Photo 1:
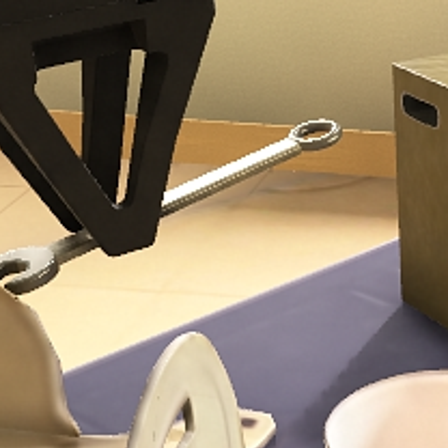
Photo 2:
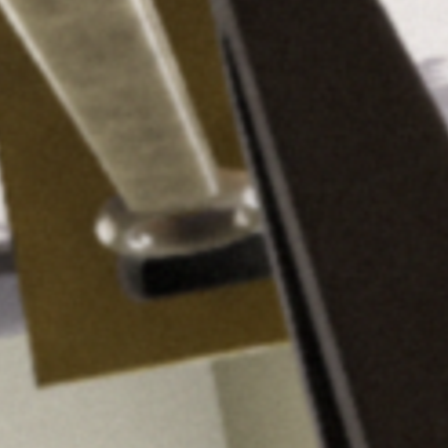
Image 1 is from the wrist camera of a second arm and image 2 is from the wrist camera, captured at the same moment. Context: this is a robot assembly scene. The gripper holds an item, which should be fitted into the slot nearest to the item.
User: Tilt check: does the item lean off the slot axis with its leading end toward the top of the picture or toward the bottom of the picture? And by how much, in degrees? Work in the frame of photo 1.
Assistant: up, 12°

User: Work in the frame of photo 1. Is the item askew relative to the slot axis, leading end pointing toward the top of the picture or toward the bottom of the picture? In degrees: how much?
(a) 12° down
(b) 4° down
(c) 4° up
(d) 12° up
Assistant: d

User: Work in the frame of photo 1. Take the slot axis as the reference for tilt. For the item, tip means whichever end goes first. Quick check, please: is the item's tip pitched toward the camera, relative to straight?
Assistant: Yes

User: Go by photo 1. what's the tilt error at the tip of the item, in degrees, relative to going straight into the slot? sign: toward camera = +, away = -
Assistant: +2°

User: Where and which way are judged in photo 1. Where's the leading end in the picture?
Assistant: (338, 125)

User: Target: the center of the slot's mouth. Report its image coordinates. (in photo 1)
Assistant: (420, 110)

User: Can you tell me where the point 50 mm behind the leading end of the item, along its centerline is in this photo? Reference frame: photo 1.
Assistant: (206, 185)

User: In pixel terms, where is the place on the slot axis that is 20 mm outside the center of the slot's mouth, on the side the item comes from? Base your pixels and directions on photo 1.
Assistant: (370, 120)

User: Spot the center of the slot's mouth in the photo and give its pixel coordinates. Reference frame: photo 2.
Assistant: (211, 255)

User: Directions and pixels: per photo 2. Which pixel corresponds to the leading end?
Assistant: (197, 238)

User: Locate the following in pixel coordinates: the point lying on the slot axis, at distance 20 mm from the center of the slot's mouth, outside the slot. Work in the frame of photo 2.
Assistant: (202, 244)

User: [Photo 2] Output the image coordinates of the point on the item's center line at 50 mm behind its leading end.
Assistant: (110, 67)

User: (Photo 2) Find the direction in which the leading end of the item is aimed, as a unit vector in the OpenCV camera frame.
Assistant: [0.18, 0.34, 0.92]

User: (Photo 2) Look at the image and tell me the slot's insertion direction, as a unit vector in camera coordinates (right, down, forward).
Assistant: [0.11, 0.15, 0.98]

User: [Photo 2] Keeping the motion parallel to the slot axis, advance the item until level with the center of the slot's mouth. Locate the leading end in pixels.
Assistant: (212, 257)

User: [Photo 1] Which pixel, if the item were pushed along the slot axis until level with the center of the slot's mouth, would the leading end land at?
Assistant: (420, 110)

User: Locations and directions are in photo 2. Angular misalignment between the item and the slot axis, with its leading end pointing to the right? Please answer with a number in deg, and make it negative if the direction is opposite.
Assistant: 4

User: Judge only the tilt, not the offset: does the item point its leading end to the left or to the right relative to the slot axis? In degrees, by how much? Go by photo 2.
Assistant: right, 4°
